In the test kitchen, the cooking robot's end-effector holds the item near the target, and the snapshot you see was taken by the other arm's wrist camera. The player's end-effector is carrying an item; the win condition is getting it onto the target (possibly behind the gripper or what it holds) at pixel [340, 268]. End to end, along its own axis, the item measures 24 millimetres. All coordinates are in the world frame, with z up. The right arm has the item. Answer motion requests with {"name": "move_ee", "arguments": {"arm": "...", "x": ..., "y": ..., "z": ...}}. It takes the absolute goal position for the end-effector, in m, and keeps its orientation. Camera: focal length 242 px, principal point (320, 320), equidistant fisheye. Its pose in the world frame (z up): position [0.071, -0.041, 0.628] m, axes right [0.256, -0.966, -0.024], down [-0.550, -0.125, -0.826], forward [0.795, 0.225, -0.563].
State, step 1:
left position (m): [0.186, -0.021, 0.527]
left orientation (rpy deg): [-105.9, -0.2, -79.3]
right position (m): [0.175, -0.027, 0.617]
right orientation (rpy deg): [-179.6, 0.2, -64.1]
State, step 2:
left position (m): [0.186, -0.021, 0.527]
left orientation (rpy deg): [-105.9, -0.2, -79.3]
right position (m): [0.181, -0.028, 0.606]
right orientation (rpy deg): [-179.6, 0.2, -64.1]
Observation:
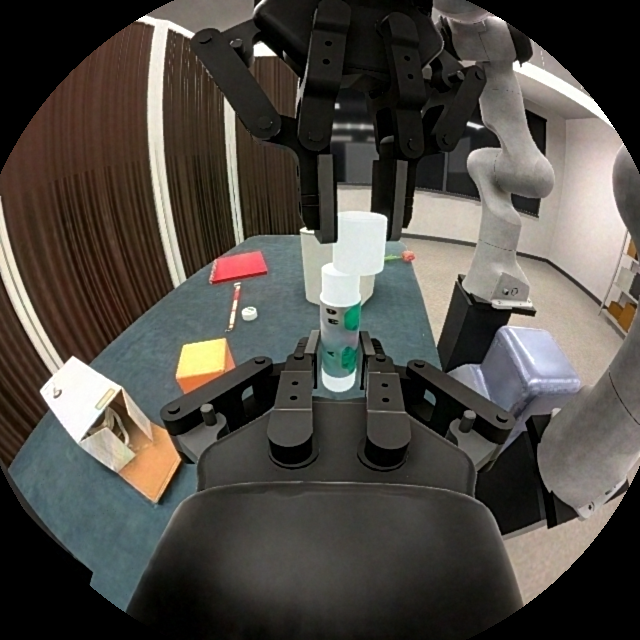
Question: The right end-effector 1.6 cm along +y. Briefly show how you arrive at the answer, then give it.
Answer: Now at [0.181, -0.028, 0.606]
Move by [0.000, 0.016, 0.000]
x: 0.181 + 0.000 = 0.181
y: -0.028 + 0.016 = -0.012
z: 0.606 + 0.000 = 0.606
Final answer: {"name": "move_ee", "arguments": {"arm": "right", "x": 0.181, "y": -0.012, "z": 0.606}}
